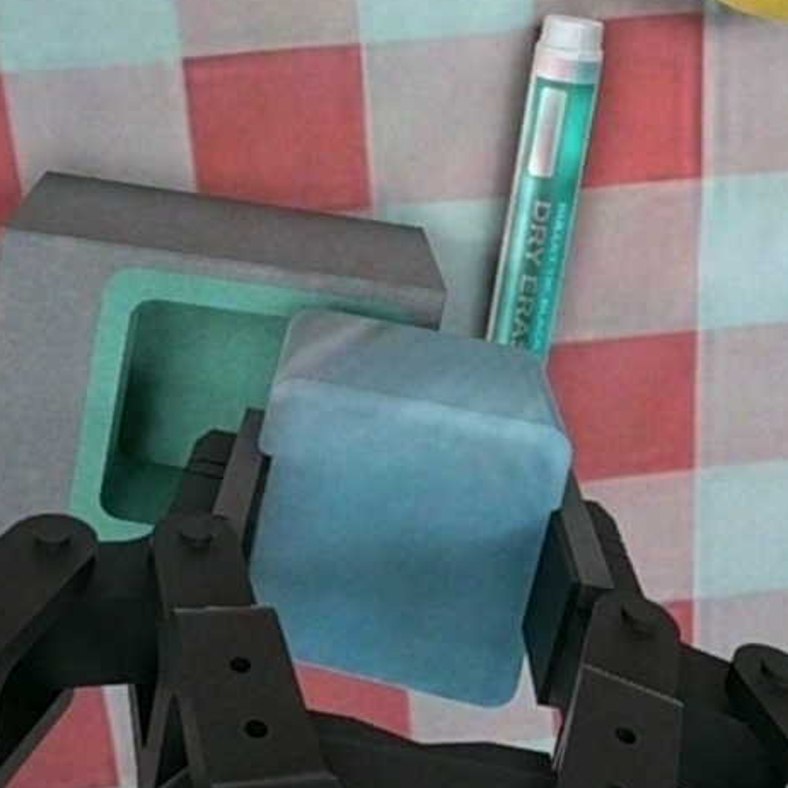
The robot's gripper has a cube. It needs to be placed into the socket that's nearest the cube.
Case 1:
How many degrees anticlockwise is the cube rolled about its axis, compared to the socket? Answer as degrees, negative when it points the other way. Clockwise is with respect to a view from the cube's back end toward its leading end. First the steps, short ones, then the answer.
Across its leading end, its midline runs from [268, 420] to [517, 468]
Matched to the socket, that would run from [267, 422] to [518, 466]
So it's rolled about 1° clockwise
Answer: -1
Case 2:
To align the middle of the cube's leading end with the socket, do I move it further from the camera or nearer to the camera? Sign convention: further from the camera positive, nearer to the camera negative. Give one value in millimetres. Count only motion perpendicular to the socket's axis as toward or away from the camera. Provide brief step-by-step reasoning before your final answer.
Leading end at [393, 444], socket at [239, 431]
Gap along the axis ≈ 7.3 mm
Pushed straight in, it lands at [389, 426]
Its miss has a component of 4.4 px further from the camera
Scale that way ≈ 4.27 px/mm
Offset = 4.4 / 4.27 = 1.0 mm
Answer: -1.0
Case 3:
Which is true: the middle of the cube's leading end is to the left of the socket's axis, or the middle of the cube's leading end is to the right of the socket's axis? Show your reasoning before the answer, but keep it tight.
Leading end at [393, 444], socket at [239, 431]
Gap along the axis ≈ 7.3 mm
Pushed straight in, it lands at [389, 426]
Its miss has a component of 150.0 px to the right
Scale that way ≈ 4.78 px/mm
Offset = 150.0 / 4.78 = 31.4 mm
Answer: right
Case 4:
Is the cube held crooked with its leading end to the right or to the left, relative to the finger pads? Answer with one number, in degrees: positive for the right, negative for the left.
1
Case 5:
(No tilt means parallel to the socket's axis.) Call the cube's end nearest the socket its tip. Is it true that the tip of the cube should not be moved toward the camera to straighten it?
No
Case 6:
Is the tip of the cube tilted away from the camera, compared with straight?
Yes
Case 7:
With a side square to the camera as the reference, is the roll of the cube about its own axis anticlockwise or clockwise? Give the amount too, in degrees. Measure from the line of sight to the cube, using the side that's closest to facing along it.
11° clockwise
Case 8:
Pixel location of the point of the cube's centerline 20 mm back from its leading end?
[393, 494]
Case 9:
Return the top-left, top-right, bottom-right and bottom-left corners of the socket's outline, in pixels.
[126, 294], [389, 331], [343, 555], [95, 527]
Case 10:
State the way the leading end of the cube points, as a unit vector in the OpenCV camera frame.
[0.02, -0.20, 0.98]
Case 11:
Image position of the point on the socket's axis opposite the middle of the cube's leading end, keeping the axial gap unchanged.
[238, 450]
